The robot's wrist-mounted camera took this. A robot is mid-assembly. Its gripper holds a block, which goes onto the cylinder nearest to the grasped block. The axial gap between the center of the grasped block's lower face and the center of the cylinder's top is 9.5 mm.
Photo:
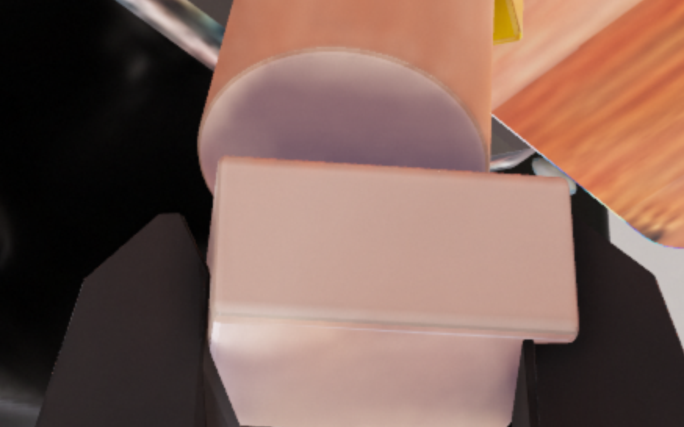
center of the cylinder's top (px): (341, 166)
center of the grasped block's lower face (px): (370, 233)
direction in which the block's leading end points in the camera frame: [0.02, -0.87, 0.50]
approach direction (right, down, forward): [0.11, -0.63, 0.77]
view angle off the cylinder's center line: 42°
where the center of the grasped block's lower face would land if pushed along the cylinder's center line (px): (378, 165)
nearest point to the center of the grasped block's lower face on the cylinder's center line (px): (331, 233)
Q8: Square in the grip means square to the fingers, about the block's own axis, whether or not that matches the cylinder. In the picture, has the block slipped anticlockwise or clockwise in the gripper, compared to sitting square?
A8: clockwise
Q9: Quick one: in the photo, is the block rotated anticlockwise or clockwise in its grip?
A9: It's rotated clockwise in its grip.
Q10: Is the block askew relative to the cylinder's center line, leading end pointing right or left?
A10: left
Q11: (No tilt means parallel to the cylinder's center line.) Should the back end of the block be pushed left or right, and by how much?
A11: Left, 7°
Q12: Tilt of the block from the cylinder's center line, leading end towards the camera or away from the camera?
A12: towards
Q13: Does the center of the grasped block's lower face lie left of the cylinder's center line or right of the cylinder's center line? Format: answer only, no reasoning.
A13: right
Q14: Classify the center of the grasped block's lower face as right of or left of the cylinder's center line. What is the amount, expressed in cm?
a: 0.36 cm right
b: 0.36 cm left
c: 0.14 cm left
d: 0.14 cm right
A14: a
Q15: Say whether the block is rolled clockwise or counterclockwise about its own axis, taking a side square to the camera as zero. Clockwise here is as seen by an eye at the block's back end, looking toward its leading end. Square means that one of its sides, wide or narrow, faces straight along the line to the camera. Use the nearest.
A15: clockwise
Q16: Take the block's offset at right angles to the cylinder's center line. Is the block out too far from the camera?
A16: No
